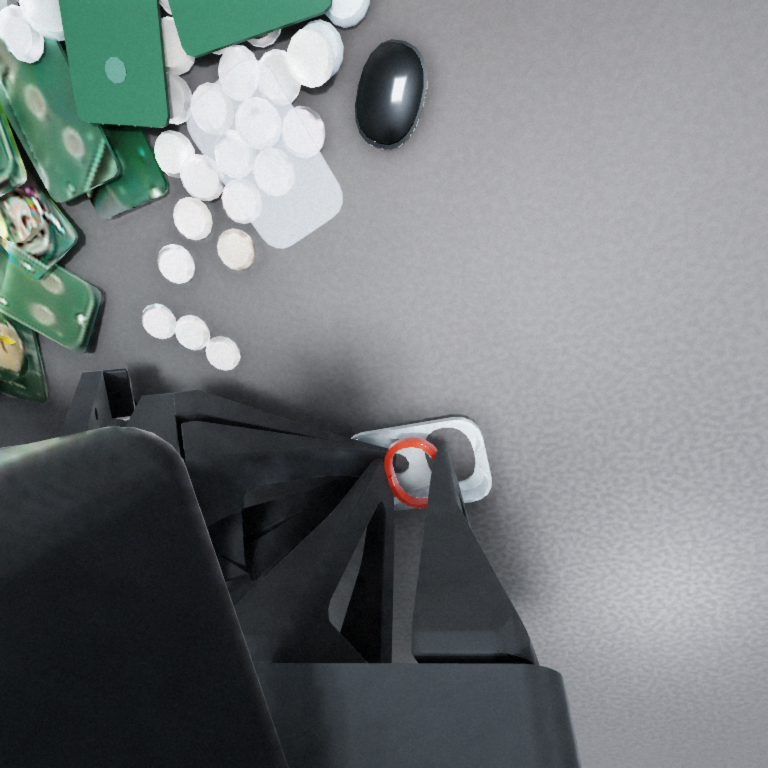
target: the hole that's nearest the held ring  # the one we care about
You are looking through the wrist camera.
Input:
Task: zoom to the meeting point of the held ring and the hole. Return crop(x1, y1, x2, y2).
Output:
crop(320, 300, 550, 530)
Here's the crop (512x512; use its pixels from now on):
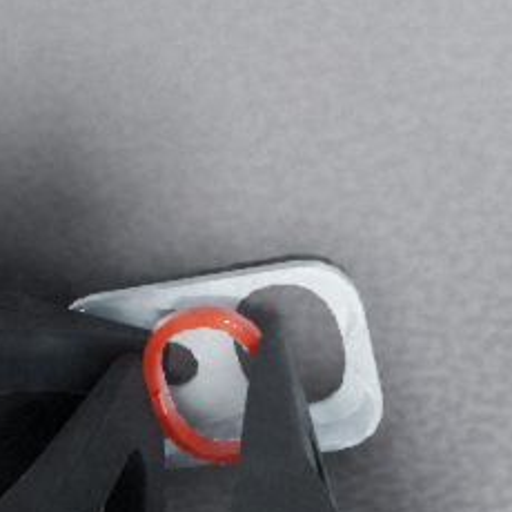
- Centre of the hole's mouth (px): (216,374)
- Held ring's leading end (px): (215,379)
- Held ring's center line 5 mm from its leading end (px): (211,396)
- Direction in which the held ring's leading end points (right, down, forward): [0.21, -0.36, 0.91]
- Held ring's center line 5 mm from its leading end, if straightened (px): (212,397)
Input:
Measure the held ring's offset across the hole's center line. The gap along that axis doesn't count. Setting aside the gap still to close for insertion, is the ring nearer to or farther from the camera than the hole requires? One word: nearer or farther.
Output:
nearer
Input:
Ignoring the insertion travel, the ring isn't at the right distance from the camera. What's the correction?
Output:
Move it farther from the camera.
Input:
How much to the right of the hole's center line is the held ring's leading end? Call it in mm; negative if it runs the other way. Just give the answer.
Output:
0
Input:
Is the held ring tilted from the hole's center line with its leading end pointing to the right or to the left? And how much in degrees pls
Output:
3° right
